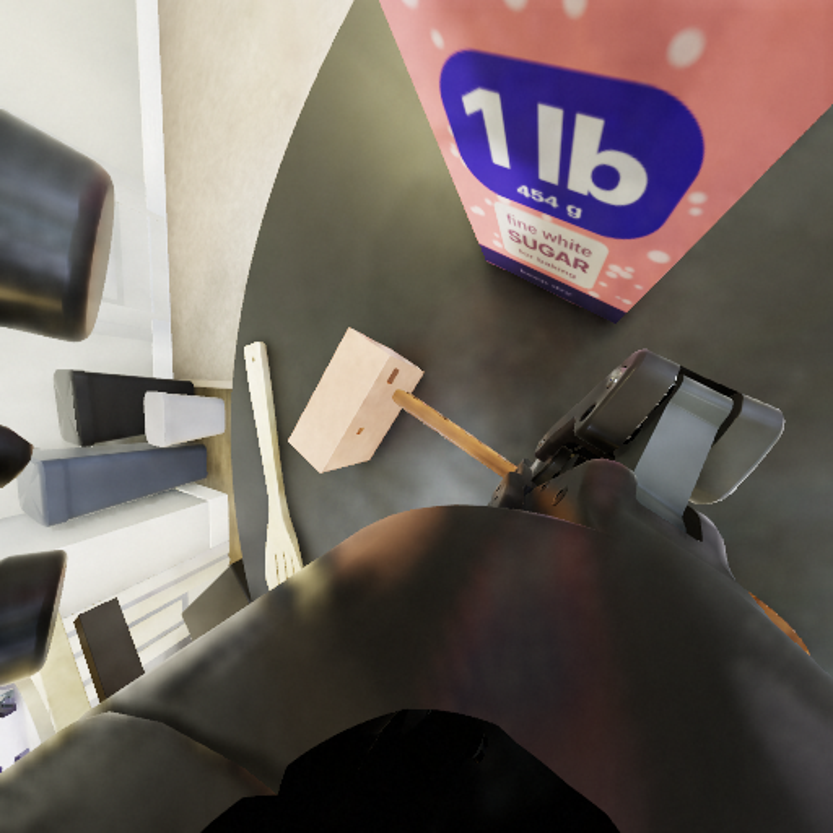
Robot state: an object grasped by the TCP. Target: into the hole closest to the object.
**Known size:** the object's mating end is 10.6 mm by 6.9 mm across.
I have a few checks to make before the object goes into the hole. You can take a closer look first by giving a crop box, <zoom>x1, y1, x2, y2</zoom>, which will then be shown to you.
<zoom>320, 310, 490, 480</zoom>
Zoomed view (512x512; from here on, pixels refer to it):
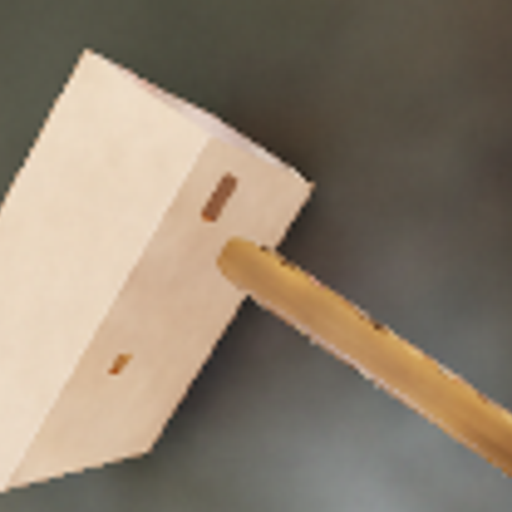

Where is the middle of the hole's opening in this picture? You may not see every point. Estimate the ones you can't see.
(219, 198)

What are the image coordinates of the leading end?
(226, 249)

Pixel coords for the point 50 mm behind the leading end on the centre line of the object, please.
(418, 382)

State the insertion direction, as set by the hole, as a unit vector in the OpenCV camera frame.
[-0.76, -0.57, 0.31]

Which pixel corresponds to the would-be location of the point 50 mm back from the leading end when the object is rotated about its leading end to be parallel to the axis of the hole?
(413, 386)

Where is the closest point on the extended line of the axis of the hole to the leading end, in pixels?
(252, 221)

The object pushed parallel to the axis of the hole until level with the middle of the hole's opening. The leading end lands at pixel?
(194, 225)

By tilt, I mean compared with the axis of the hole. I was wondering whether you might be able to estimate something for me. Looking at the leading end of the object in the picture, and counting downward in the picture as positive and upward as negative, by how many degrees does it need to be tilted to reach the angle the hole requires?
-1.5°

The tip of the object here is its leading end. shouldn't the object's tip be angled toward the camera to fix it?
no

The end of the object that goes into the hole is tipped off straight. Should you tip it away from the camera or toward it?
away

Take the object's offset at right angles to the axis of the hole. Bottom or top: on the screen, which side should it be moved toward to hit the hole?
top

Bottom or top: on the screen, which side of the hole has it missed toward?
bottom

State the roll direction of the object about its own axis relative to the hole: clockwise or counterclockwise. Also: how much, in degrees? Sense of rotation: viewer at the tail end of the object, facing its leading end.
Hard to tell from this view: probably between 33.0° clockwise and 14.0° counterclockwise. I'd look again from closer, or from another side.

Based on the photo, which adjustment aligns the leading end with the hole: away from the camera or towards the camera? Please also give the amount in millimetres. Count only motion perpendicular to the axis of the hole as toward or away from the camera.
Hard to tell from this view: probably between 1 mm away and 11 mm away. I'd look again from closer, or from another side.
